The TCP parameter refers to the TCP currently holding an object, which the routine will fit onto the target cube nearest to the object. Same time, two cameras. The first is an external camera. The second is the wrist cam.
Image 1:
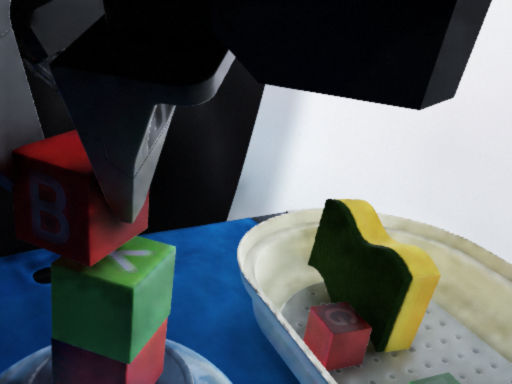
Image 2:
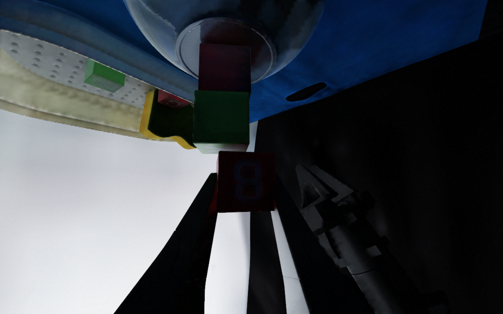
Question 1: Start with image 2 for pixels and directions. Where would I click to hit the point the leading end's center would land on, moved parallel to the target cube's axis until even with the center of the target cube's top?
(242, 149)

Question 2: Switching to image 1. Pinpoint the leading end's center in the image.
(85, 233)

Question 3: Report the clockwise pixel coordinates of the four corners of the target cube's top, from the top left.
(49, 262), (103, 225), (177, 245), (134, 288)

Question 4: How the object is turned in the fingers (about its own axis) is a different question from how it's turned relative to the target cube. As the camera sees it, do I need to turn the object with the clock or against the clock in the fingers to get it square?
against

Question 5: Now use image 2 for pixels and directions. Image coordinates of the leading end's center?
(242, 157)

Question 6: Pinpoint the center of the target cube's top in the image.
(222, 149)

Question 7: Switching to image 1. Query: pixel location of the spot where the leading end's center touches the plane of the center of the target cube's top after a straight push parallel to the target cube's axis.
(84, 245)

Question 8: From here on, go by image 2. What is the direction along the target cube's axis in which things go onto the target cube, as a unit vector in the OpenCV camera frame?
[-0.01, -0.99, 0.17]

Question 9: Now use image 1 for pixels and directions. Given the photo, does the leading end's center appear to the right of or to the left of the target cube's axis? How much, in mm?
10.4 mm left

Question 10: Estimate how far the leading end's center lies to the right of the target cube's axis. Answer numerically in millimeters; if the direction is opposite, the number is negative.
-10.4

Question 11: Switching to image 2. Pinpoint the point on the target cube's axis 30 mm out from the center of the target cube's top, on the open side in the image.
(221, 201)

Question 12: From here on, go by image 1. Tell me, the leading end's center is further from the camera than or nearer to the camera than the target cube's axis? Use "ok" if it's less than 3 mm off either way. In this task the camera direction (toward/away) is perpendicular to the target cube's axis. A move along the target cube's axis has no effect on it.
further

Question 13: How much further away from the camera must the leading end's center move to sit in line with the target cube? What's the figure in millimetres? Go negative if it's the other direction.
-5.6

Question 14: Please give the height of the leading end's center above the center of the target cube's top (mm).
4.7

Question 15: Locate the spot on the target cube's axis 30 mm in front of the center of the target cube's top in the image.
(120, 168)

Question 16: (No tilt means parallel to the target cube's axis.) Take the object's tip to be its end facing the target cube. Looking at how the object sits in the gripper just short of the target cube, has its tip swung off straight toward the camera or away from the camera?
Its tip has swung 2° away from the camera.

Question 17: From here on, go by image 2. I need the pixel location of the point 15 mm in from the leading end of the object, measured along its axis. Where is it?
(242, 183)

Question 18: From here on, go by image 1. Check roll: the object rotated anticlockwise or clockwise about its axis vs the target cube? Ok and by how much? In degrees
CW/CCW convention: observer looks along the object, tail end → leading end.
7° clockwise

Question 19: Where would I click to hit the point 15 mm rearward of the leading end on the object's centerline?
(84, 192)

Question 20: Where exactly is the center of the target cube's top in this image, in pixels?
(117, 253)

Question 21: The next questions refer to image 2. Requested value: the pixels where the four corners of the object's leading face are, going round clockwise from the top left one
(218, 150), (275, 152), (260, 162), (216, 161)

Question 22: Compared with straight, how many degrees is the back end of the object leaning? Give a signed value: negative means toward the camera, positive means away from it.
-2°

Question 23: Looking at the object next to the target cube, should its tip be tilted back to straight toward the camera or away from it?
Its tip should be tilted back toward the camera.
